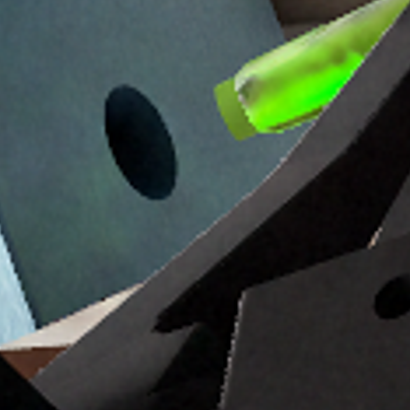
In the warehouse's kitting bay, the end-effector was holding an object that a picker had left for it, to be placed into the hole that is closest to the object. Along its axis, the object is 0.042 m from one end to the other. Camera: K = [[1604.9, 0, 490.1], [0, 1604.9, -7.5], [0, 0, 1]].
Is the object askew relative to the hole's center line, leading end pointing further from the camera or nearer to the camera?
nearer
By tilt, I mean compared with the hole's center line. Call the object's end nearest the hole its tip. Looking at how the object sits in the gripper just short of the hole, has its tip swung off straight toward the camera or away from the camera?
Its tip has swung 10° toward the camera.
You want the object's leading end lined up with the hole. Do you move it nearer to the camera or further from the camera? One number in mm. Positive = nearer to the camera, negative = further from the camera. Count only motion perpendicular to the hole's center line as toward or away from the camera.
-6.3
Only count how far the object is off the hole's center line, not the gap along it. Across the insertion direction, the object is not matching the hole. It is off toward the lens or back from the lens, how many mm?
Toward the lens, 6.3 mm.
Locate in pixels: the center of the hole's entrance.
[141, 142]
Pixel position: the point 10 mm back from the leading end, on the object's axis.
[306, 79]
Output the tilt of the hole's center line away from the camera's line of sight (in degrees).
62
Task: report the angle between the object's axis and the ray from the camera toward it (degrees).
75
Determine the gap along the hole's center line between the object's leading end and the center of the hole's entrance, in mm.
14.8
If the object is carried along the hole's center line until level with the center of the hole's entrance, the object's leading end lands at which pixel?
[119, 157]
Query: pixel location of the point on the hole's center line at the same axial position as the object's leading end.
[246, 99]
